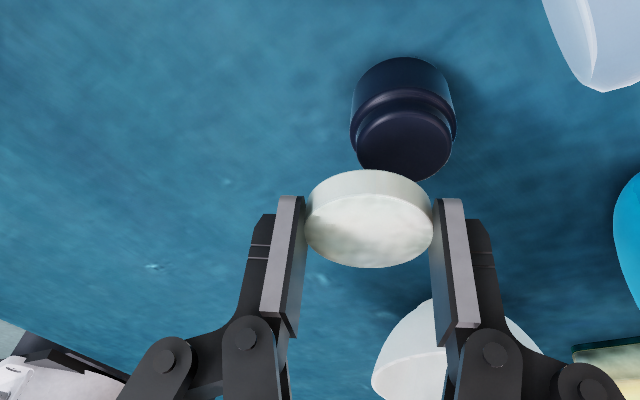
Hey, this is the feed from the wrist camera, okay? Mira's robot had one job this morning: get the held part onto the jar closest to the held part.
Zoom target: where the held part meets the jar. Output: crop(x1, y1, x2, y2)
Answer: crop(230, 50, 530, 350)
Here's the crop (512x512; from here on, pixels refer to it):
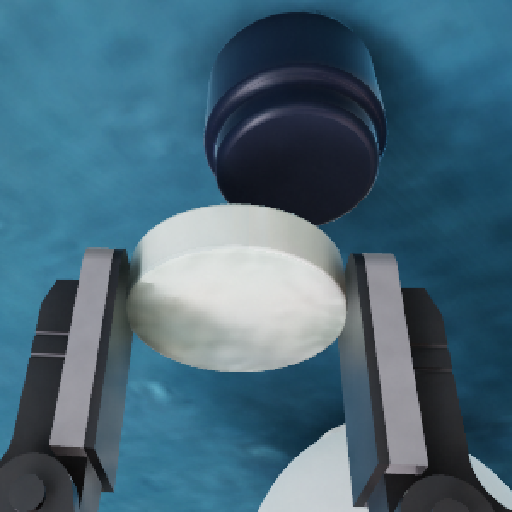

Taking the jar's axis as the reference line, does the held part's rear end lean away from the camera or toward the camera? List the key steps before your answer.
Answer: If it were straight, the held part would be seen about 48° from end-on
It's seen about 53° from end-on
Its rear end leans 53 - 48 = 5° away from the camera, so its leading end points toward the camera
So: Away

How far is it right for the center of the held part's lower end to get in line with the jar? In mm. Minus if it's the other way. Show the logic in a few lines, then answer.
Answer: Leading end at (234, 274), jar at (295, 174)
Gap along the axis ≈ 27.1 mm
Pushed straight on, it lands at (236, 181)
Its miss has a component of 59.3 px left
Scale that way ≈ 4.71 px/mm
Offset = 59.3 / 4.71 = 12.6 mm
So: 12.6

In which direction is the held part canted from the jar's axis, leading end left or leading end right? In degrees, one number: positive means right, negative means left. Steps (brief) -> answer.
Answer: Leading end at (234, 274)
10 mm back along its center line: (234, 318)
If it were straight, that would be at (233, 315)
The difference has a component of 0.1 px right
At about 5.57 px/mm, that's 0.1 / 5.57 = 0.0 mm
Its rear end leans asin(0.0 / 10) = 0° that way
So: 0

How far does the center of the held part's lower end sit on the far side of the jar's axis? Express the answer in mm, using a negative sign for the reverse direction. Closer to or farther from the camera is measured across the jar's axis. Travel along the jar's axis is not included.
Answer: 1.0

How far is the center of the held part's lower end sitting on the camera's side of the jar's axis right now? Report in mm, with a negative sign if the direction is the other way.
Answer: -1.0
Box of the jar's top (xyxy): [215, 107, 378, 231]
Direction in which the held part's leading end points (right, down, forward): [0.08, -0.78, 0.62]
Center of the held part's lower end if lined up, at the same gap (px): (302, 269)
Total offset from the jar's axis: 12.6 mm
